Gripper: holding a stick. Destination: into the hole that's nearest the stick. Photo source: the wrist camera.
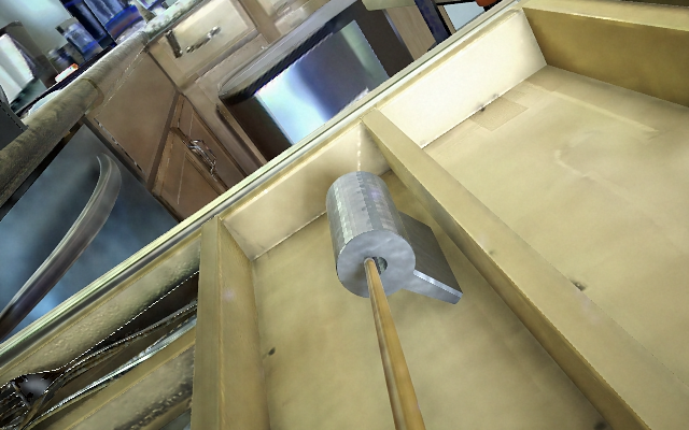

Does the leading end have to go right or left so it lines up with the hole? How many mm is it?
Right, 1.9 mm
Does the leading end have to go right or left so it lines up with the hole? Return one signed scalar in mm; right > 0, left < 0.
+1.9
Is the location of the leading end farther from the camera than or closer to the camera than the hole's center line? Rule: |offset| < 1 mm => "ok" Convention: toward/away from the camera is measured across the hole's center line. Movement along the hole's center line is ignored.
Closer
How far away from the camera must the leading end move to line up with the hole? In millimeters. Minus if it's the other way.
+3.8
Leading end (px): (369, 262)
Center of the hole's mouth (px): (376, 265)
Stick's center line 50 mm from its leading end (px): (396, 372)
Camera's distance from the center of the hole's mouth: 18.2 cm
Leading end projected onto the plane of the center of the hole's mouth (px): (368, 257)
